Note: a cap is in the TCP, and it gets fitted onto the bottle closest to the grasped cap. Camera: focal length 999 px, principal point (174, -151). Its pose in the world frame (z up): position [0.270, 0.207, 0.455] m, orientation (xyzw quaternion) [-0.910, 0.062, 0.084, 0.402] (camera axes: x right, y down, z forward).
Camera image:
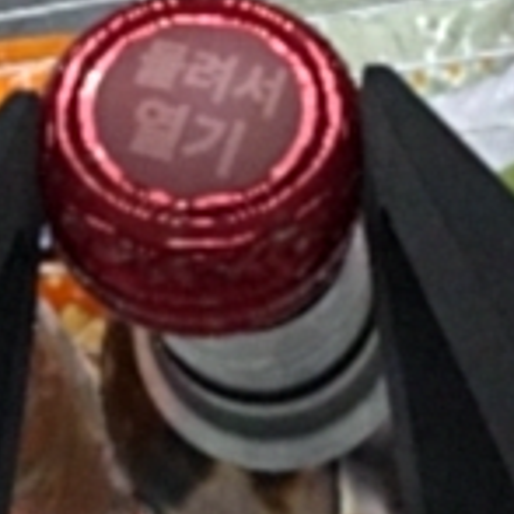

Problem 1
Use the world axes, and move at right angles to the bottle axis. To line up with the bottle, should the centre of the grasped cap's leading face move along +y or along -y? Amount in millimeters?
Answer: 5.2 mm +y
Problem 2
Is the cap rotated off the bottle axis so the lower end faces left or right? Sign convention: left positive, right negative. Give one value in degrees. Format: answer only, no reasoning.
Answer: 9
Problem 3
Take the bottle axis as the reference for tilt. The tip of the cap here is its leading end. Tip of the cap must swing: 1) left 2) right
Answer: 2
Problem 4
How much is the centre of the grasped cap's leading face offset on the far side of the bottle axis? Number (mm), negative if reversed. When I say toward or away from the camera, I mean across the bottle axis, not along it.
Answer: -4.5
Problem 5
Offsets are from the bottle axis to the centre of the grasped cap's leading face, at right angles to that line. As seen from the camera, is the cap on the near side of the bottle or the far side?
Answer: near
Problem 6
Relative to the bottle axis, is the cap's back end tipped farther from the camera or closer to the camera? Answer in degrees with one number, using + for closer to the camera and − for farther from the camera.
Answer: -2
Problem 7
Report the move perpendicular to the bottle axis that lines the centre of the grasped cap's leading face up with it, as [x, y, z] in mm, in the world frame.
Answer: [2.4, 5.2, 0.0]
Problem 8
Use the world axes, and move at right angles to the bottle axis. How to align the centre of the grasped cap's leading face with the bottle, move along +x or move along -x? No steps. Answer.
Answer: +x
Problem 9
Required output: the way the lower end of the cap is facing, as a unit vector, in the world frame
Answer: [-0.15, -0.07, -0.99]
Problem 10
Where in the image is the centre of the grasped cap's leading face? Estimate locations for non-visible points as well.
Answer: (202, 185)
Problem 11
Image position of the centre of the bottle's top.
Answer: (245, 225)
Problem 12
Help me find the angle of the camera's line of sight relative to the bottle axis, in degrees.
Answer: 28
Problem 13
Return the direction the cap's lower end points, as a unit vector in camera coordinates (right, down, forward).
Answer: [0.05, 0.78, 0.62]
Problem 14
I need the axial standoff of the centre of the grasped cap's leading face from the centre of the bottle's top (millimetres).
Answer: 21.5
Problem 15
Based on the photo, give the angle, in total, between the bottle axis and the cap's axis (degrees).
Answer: 10
